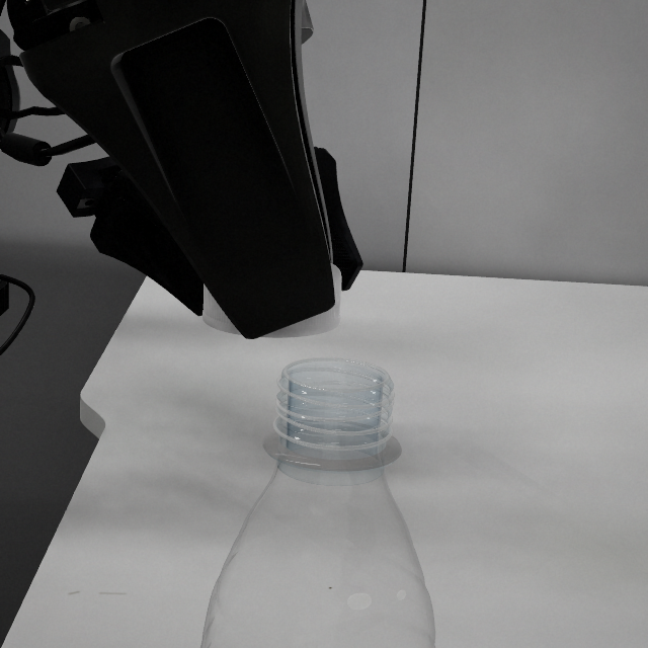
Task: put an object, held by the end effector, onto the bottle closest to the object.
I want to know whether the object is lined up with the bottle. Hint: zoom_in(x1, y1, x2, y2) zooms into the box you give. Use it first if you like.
zoom_in(30, 200, 410, 580)
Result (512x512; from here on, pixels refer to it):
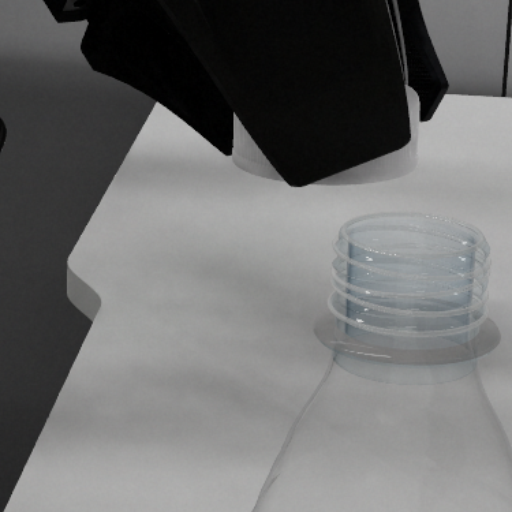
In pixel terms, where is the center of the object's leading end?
(325, 160)
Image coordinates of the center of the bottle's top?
(412, 232)
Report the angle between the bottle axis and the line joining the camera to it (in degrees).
73 degrees
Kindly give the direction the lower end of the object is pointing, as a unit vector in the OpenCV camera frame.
[-0.03, 0.97, 0.26]
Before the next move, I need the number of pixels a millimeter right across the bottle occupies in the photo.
5.9
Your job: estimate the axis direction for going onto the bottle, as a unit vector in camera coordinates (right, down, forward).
[-0.06, 0.96, 0.26]
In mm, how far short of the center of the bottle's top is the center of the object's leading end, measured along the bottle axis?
11.6 mm
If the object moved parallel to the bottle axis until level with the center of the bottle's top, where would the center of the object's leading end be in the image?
(322, 226)
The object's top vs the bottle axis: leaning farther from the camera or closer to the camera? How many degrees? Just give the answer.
0 degrees
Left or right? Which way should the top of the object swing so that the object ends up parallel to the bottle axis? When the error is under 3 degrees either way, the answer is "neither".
neither
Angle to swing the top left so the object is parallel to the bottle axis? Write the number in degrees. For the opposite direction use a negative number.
-1
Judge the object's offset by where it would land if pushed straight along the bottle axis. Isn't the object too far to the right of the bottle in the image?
No
